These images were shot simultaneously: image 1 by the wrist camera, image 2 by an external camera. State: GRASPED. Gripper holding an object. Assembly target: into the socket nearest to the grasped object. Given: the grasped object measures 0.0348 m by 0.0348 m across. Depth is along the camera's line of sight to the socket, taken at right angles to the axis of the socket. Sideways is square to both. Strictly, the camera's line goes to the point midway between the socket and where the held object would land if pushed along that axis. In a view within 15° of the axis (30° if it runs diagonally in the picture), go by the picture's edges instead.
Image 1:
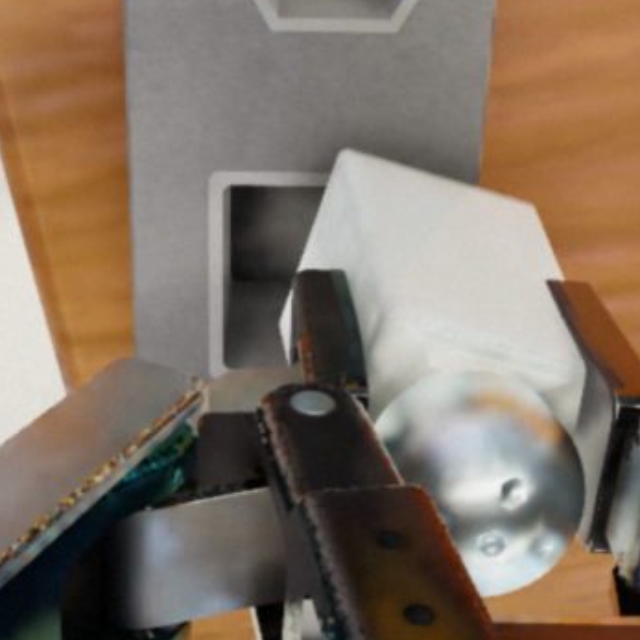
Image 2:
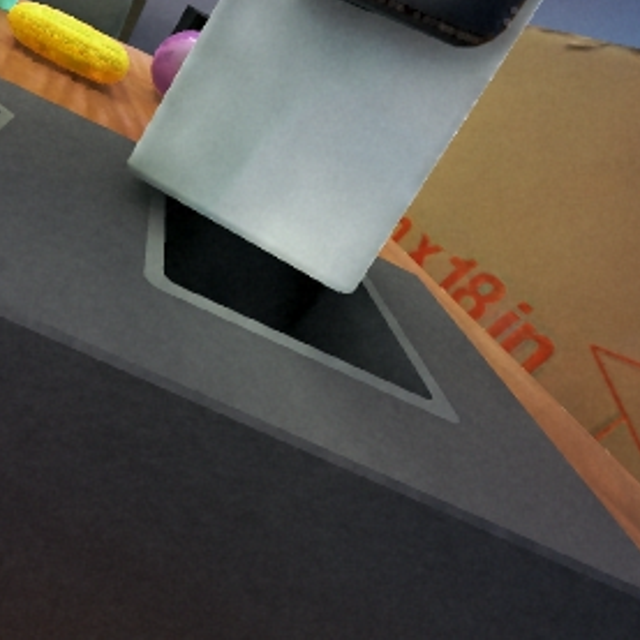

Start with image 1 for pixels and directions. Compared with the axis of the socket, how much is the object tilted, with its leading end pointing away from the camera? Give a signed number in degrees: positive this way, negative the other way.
1

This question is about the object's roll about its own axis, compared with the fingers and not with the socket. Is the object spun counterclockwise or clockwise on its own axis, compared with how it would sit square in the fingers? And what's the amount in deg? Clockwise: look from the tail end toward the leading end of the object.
15° clockwise

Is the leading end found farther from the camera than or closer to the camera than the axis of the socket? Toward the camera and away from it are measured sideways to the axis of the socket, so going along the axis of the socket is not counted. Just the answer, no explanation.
closer

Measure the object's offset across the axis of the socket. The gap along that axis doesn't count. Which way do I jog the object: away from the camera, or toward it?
away

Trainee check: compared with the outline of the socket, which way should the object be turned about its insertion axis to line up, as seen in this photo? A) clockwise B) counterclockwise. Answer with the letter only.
B

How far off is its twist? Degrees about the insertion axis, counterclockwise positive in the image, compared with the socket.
-16

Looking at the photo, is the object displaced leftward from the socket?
No

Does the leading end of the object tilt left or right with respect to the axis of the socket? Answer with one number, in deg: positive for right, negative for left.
-1

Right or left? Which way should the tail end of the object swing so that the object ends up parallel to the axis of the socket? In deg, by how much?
1° left
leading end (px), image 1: (403, 265)
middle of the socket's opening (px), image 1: (323, 281)
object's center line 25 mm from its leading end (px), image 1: (423, 329)
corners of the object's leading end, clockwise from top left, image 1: (340, 144), (536, 202), (462, 377), (276, 326)
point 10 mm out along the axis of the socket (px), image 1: (326, 306)
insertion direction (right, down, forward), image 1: [0.01, -0.40, 0.92]
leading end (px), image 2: (244, 200)
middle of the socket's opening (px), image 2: (275, 263)
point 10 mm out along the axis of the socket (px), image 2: (314, 207)
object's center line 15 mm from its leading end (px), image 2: (293, 120)
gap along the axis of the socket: 2 mm
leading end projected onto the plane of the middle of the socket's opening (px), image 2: (237, 212)
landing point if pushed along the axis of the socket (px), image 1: (402, 260)

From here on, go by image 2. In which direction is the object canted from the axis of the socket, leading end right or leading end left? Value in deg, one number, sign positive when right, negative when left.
1

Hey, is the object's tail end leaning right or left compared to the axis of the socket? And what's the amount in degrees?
1° left
